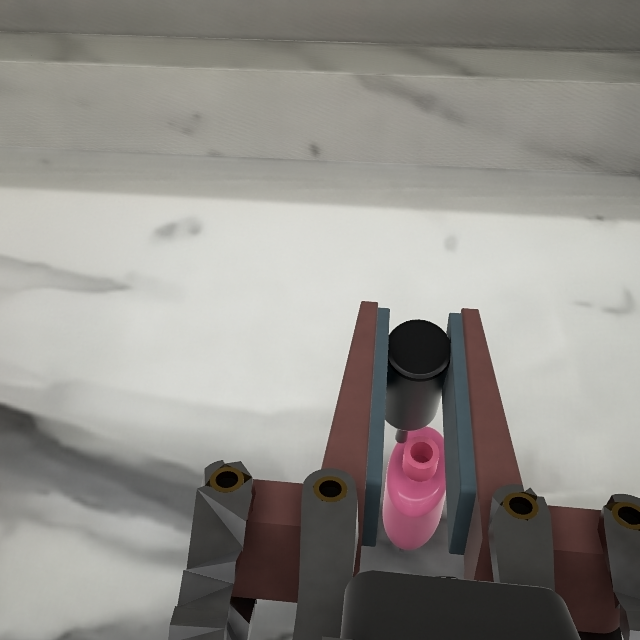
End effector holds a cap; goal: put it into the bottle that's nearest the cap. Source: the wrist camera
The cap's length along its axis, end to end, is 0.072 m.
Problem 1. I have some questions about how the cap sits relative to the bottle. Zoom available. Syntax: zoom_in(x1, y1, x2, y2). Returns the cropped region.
zoom_in(350, 370, 470, 490)
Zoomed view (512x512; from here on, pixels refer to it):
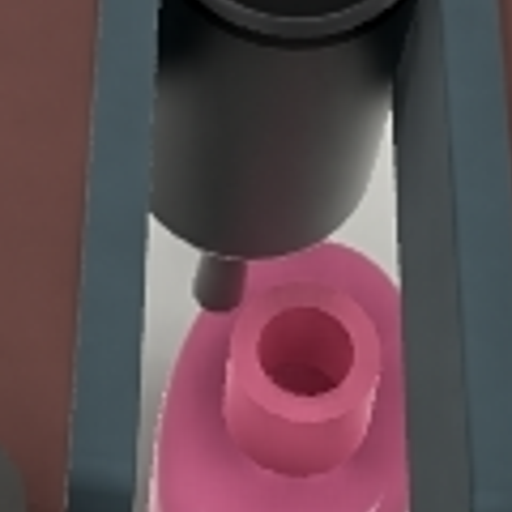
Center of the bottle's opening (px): (305, 351)
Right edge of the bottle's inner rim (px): (354, 358)
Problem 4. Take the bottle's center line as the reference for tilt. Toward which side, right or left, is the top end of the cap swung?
right
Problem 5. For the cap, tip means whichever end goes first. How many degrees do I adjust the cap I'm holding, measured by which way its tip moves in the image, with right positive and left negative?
2°
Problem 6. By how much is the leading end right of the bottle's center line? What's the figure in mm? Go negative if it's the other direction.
-7.0
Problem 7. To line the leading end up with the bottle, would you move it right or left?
Right
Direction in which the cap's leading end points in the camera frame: [0.04, 0.43, 0.90]
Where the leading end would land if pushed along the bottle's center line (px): (218, 293)
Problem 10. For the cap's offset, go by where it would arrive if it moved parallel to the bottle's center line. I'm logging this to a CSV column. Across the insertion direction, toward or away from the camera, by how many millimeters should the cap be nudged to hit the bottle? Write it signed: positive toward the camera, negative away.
3.5
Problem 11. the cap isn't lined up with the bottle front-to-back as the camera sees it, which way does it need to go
forward, toward the camera
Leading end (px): (218, 288)
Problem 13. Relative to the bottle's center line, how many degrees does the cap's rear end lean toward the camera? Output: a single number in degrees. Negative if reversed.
7
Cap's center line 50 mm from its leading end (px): (265, 49)
